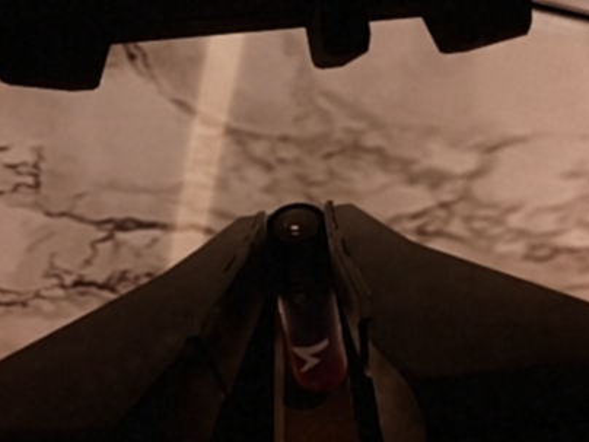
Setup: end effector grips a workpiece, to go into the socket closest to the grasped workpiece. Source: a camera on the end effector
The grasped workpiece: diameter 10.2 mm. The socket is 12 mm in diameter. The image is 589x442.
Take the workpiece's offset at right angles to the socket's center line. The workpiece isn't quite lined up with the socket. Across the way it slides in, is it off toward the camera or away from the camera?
toward
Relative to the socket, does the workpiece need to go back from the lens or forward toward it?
Back from the lens, 2.0 mm.
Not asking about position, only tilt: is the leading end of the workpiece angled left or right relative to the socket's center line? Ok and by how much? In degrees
left, 1°
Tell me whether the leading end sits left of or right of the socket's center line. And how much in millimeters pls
right, 3.7 mm
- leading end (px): (320, 370)
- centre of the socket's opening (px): (304, 382)
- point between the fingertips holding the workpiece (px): (300, 244)
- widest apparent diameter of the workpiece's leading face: 52 px
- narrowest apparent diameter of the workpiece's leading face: 45 px
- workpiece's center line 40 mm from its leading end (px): (298, 237)
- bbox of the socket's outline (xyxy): [275, 357, 333, 409]
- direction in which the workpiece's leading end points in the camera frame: [0.07, 0.71, 0.70]
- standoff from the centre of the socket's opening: 6.1 mm
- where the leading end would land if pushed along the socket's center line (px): (323, 387)
